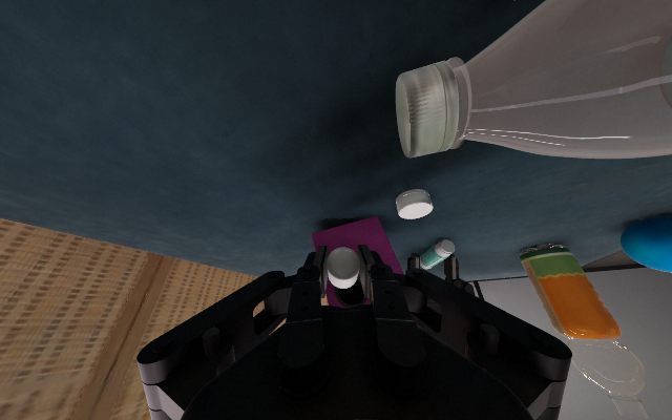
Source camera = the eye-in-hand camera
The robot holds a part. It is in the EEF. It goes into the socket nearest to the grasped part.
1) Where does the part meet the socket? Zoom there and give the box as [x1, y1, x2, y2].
[300, 210, 410, 320]
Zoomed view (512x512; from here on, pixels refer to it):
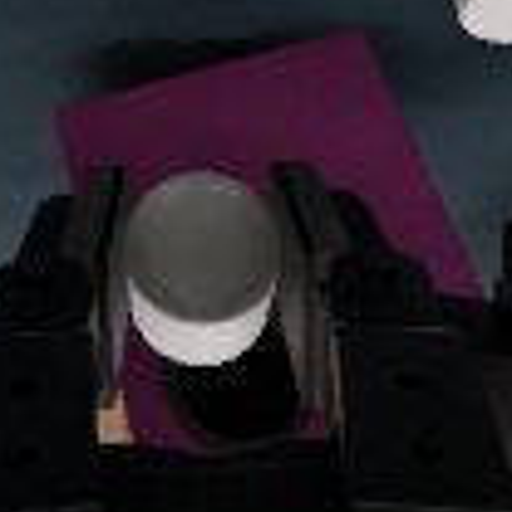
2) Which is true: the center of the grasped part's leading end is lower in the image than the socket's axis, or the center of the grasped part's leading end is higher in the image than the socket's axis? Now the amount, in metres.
Higher, 0.0095 m
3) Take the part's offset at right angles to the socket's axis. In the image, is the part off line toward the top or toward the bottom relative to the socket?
Toward the top
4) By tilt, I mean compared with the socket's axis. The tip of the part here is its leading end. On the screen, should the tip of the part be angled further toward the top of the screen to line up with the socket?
Yes
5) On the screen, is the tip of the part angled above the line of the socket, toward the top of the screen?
No
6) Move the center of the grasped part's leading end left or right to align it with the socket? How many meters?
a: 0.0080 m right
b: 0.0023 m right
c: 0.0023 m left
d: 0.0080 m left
a
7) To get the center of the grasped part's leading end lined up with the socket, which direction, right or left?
Right
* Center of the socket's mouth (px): [241, 368]
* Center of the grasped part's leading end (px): [199, 292]
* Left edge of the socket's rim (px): [175, 368]
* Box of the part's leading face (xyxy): [129, 225, 270, 365]
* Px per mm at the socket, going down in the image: 5.4
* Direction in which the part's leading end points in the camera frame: [0.02, 0.57, 0.82]
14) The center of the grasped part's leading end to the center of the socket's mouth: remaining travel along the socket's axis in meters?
Hard to tell from nearly end-on: roughly 0.0210 to 0.0410 m. A side view would help.
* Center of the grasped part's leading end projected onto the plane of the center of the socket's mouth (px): [199, 318]
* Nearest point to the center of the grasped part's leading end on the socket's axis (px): [247, 347]
